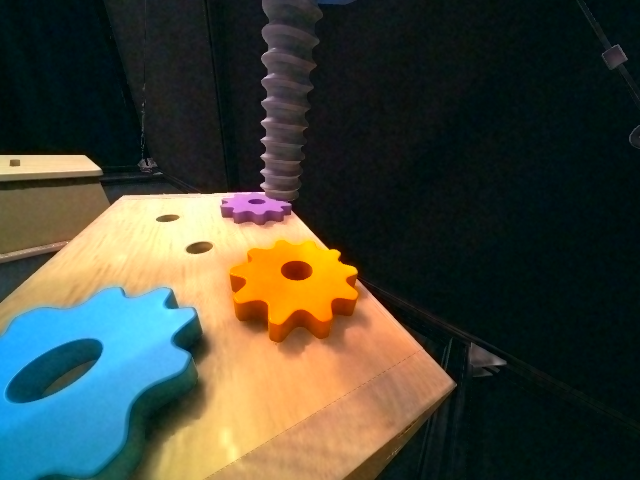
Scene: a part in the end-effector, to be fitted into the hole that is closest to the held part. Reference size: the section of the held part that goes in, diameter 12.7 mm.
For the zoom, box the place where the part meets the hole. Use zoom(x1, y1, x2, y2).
zoom(100, 0, 480, 380)
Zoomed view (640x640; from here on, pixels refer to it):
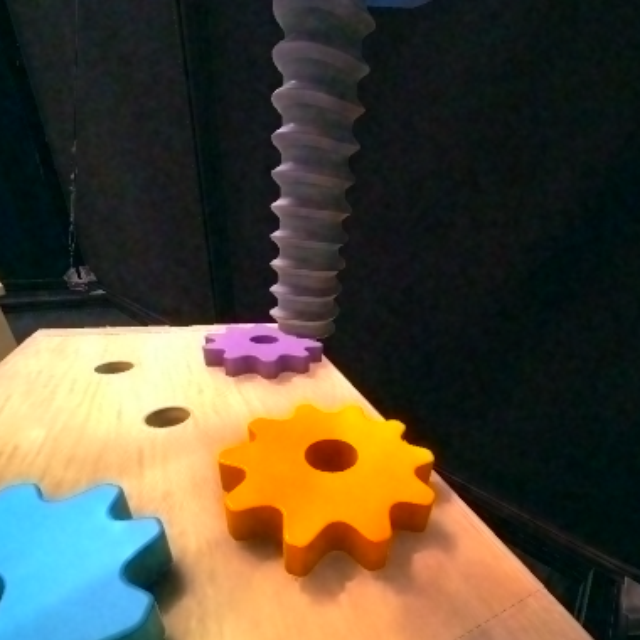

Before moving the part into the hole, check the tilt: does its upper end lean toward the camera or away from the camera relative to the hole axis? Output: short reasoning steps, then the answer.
Lower end at [306, 329]
30 mm back along its center line: [322, 121]
If it were straight, that would be at [308, 121]
The difference has a component of 4.0 px toward the camera
At about 1.94 px/mm, that's 4.0 / 1.94 = 2.1 mm
Its upper end leans asin(2.1 / 30) = 4° that way, so its lower end points away from the camera
Answer: toward

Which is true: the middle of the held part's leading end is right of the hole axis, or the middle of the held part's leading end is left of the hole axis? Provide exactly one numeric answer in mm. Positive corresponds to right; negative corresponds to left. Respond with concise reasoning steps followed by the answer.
Lower end at [306, 329], hole at [331, 454]
Gap along the axis ≈ 33.3 mm
Pushed straight in, it lands at [305, 467]
Its miss has a component of 25.8 px left
Scale that way ≈ 4.13 px/mm
Offset = 25.8 / 4.13 = 6.2 mm
Answer: -6.2

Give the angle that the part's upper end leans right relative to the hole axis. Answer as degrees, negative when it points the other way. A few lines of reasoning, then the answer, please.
Lower end at [306, 329]
30 mm back along its center line: [322, 121]
If it were straight, that would be at [308, 121]
The difference has a component of 14.2 px right
At about 7.33 px/mm, that's 14.2 / 7.33 = 1.9 mm
Its upper end leans asin(1.9 / 30) = 4° that way, so its lower end points left
Answer: 4

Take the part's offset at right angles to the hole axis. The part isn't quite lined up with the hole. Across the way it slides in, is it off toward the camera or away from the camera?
toward

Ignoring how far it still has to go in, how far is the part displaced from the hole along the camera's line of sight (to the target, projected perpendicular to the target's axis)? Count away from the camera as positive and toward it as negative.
-5.0 mm
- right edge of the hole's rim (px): [358, 454]
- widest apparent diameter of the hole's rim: 54 px
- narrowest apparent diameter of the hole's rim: 33 px
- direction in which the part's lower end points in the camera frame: [-0.17, 0.83, 0.53]
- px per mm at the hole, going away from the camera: 2.5
